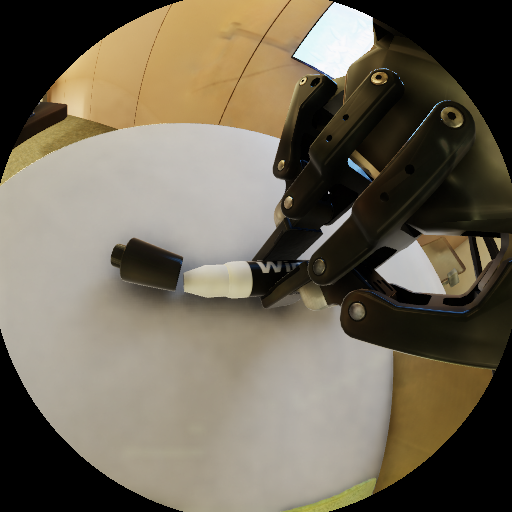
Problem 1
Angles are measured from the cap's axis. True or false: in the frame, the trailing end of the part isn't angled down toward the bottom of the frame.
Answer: True

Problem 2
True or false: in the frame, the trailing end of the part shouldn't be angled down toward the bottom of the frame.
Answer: False

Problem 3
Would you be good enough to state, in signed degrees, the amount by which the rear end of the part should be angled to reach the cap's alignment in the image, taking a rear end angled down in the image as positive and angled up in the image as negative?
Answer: +16°

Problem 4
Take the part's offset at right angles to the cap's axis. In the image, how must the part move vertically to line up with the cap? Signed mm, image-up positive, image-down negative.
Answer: +2.8 mm

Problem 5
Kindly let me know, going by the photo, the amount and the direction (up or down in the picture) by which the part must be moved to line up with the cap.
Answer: Up, 2.8 mm

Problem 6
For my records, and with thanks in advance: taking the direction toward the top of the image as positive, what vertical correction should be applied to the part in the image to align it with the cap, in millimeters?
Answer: +2.8 mm
